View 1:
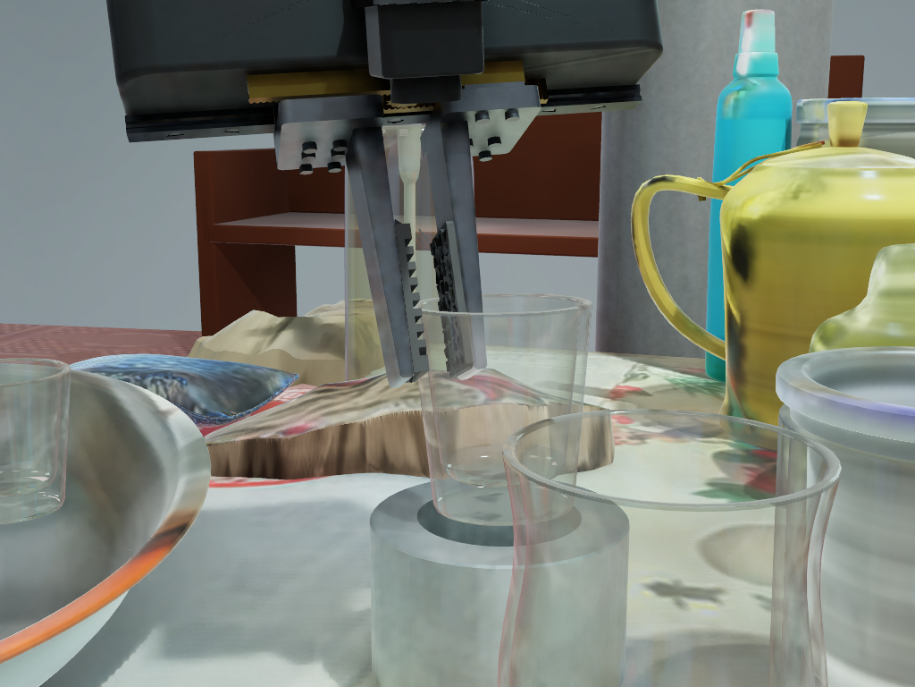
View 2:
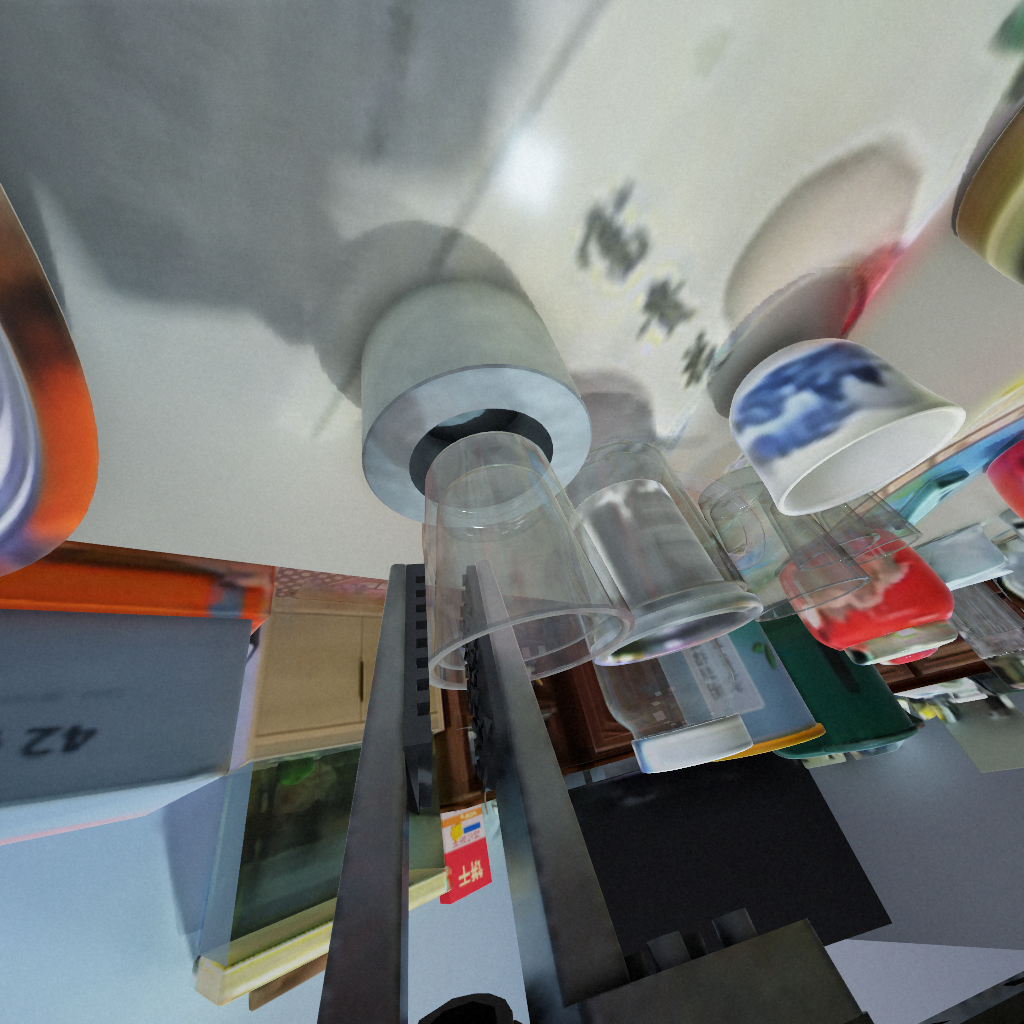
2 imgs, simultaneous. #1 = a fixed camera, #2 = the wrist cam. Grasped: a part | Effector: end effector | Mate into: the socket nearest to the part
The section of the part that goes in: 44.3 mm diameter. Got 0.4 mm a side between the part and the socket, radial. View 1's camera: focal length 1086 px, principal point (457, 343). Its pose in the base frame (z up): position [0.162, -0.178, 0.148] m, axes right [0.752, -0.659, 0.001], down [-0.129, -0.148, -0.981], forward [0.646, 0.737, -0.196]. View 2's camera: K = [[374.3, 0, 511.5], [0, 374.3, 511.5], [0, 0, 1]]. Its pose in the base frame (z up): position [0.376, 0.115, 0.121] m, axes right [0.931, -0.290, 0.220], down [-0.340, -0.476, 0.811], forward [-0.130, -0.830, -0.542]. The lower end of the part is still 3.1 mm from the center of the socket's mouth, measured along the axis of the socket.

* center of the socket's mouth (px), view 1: (499, 515)
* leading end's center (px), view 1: (503, 506)
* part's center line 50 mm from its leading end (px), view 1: (500, 324)
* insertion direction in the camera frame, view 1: [0.00, 0.98, 0.20]
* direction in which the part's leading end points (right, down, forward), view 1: [0.02, 0.99, 0.15]
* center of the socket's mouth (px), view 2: (483, 466)
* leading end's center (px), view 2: (487, 477)
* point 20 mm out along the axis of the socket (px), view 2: (496, 518)
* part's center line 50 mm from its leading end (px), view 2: (525, 631)
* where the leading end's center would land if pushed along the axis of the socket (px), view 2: (485, 469)
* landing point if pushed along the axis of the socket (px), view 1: (503, 517)
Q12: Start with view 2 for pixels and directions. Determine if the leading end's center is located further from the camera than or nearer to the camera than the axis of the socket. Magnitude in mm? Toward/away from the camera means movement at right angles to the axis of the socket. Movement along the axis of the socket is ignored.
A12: further, 2 mm
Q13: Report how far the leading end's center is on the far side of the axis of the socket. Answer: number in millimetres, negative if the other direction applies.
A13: 2
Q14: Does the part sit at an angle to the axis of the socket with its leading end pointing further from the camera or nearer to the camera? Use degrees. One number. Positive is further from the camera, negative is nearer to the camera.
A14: 3.1
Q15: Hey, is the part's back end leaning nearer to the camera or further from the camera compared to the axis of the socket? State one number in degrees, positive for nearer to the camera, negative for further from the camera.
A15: 3.1
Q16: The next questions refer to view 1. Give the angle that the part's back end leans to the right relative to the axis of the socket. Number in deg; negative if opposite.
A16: -1.5
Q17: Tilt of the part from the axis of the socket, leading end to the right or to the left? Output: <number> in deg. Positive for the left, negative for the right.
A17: -1.5
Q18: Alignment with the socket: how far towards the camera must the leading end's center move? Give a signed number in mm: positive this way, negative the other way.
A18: -1
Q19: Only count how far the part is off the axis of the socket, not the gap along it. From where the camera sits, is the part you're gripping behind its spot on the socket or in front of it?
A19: In front
